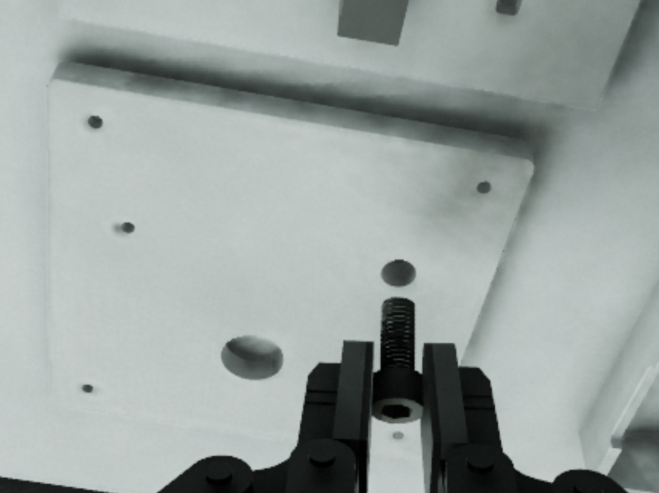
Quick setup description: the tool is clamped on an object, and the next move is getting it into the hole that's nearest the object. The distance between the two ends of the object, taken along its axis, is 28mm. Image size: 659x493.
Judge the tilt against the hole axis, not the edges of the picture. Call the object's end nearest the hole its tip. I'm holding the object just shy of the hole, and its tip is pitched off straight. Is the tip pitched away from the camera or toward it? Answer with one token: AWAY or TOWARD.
TOWARD
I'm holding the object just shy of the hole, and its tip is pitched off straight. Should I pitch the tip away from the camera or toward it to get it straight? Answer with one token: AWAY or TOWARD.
AWAY
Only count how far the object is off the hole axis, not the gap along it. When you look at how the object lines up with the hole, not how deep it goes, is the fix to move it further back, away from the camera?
Yes
